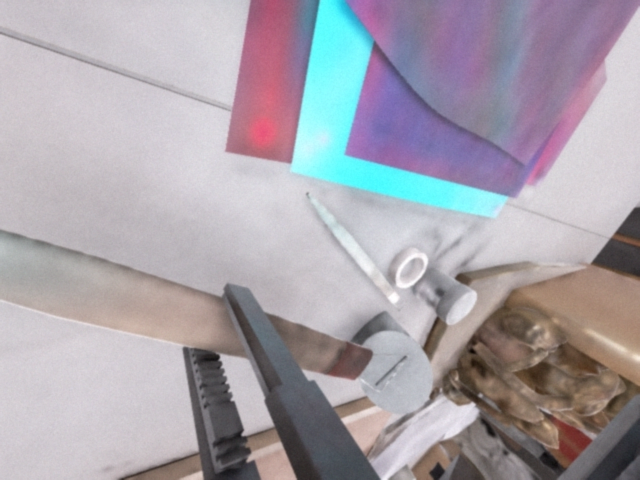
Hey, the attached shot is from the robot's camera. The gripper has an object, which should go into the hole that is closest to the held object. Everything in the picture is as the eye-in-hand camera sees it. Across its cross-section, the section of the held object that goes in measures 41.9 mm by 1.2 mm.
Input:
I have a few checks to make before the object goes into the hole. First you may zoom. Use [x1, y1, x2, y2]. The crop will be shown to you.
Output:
[150, 110, 520, 480]
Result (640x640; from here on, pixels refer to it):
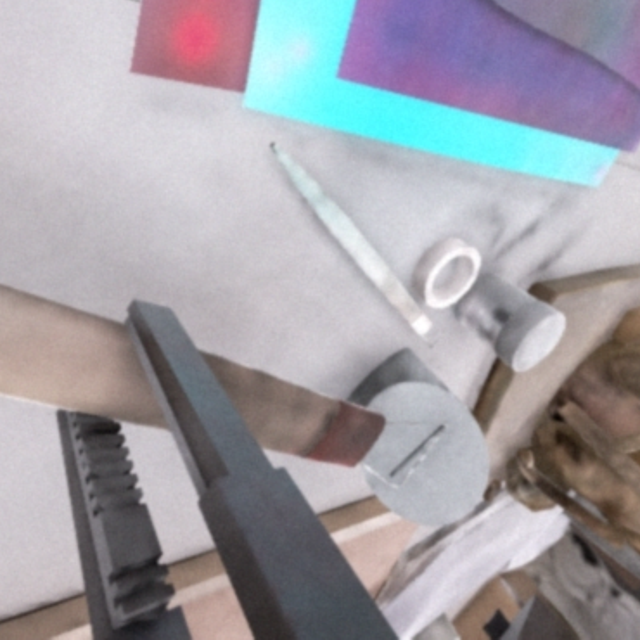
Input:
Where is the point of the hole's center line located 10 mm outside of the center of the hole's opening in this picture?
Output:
x=417, y=452
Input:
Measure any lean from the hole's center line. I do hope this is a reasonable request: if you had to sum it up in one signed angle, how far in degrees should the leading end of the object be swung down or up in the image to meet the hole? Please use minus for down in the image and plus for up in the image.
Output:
+13°
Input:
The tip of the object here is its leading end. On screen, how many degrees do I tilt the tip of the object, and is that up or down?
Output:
13°, up
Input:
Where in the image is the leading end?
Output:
x=423, y=456
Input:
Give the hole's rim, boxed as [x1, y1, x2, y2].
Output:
[390, 422, 447, 476]
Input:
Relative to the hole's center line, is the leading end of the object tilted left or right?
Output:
right
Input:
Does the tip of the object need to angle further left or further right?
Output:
Further left
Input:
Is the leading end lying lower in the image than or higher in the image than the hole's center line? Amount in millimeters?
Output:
lower, 0.6 mm
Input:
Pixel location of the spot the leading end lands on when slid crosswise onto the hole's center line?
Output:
x=416, y=454
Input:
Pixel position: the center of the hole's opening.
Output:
x=419, y=449
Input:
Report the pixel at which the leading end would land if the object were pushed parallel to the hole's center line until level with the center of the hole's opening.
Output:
x=425, y=451
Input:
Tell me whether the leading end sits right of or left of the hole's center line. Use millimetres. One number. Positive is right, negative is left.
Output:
3.4
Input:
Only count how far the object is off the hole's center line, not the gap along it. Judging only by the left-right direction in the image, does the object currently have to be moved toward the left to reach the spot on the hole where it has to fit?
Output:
Yes
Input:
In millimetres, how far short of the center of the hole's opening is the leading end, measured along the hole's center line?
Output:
Can't tell exactly when looking along the axis: roughly 0 to 24 mm. A look from the side would help.
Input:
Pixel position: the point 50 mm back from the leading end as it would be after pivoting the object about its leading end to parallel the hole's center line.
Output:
x=415, y=475
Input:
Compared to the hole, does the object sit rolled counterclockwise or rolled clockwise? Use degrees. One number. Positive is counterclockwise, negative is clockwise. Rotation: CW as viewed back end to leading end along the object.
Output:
6
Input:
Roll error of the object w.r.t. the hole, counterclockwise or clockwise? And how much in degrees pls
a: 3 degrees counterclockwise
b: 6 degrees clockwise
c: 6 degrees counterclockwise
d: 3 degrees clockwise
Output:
c
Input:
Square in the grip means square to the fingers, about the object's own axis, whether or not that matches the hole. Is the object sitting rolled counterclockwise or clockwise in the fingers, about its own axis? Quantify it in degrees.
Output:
counterclockwise, 1 degree
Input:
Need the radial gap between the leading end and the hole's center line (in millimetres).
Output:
3.5 mm
